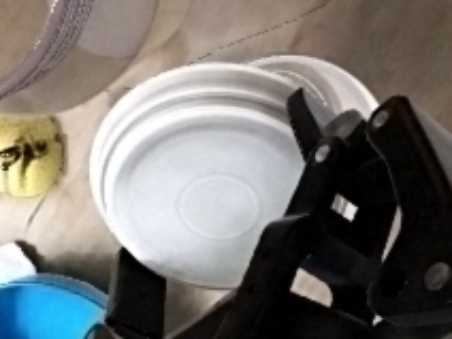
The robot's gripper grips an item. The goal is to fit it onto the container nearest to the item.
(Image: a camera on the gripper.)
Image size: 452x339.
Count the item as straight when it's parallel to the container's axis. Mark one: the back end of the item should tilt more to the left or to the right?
right
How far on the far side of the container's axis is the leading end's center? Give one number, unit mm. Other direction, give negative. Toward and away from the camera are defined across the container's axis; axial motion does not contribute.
-6
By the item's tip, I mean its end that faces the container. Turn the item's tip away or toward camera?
away
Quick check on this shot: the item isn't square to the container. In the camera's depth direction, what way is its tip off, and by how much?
Toward the camera, 12°
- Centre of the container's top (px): x=288, y=161
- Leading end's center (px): x=222, y=188
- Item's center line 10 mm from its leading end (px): x=221, y=203
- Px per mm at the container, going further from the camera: 2.2
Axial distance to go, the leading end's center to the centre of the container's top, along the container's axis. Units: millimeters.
Hard to tell at this size: roughly 28 to 52 mm. A closer look would help.
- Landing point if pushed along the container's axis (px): x=222, y=159
